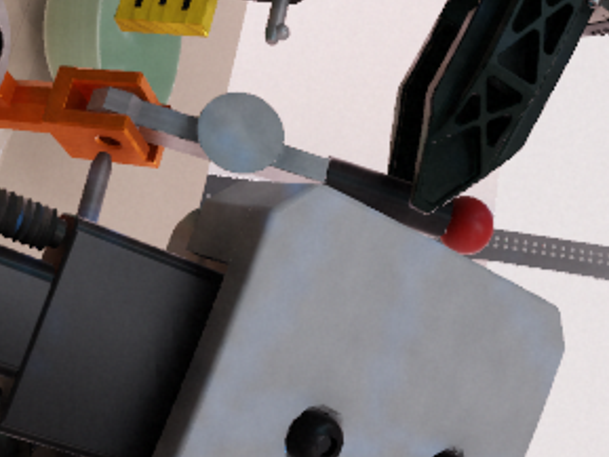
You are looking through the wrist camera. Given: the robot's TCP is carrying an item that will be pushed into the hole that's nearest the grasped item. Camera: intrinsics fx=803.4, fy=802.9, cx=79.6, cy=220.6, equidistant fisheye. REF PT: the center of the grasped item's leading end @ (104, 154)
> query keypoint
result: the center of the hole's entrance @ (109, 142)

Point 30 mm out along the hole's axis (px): (76, 243)
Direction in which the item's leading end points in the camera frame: [0.25, -0.88, 0.40]
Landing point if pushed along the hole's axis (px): (108, 142)
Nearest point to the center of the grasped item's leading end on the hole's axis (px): (105, 154)
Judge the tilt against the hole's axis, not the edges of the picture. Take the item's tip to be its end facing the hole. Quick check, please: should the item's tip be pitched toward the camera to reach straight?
Yes
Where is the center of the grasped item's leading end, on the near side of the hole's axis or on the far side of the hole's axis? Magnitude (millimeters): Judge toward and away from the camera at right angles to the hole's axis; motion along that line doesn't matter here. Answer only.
0 mm
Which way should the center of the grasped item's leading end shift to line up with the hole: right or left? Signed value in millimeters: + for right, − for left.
0
